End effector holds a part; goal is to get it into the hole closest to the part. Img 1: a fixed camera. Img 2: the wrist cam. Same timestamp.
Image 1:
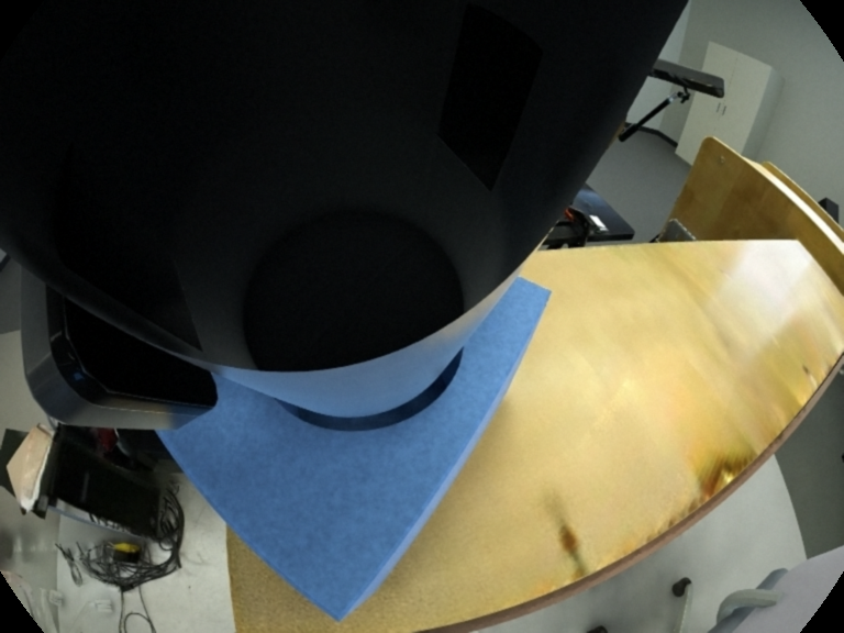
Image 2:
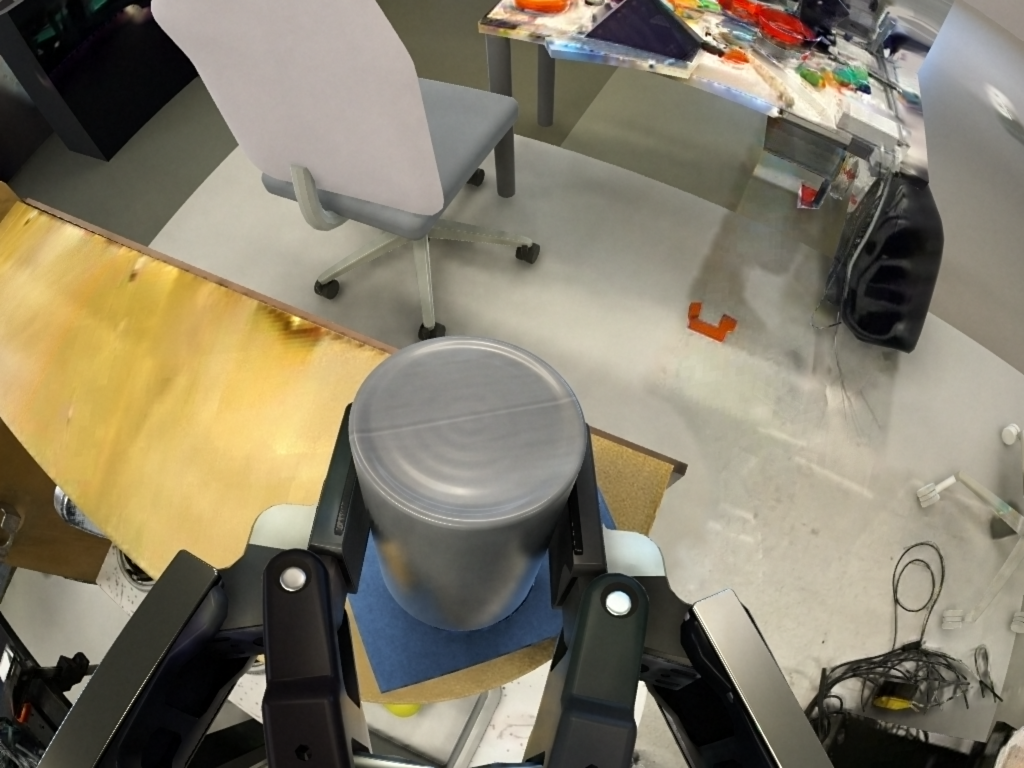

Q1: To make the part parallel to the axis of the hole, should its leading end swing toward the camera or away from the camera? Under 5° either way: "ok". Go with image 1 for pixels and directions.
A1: Toward
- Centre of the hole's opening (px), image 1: (357, 332)
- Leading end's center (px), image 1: (349, 302)
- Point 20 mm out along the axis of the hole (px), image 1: (343, 260)
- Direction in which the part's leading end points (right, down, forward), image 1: [-0.08, 0.34, 0.94]
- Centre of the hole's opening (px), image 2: (461, 558)
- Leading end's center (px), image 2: (457, 556)
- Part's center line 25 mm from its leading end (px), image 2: (462, 515)
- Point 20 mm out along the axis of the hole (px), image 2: (451, 552)
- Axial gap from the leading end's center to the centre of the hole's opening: 9.4 mm
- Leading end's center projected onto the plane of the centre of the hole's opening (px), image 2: (462, 558)
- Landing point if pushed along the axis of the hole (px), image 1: (356, 332)
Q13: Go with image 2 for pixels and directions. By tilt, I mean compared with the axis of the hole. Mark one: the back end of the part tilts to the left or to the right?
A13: right
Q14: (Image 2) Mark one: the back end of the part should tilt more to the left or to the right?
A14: left
